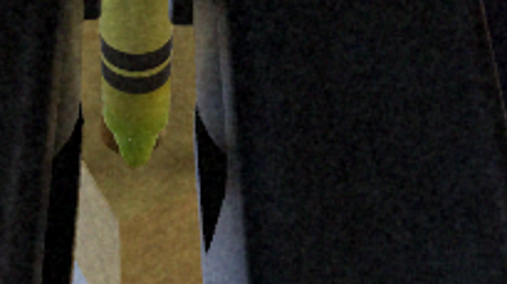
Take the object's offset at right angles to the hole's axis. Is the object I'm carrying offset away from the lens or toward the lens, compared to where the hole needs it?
It's offset toward the lens.
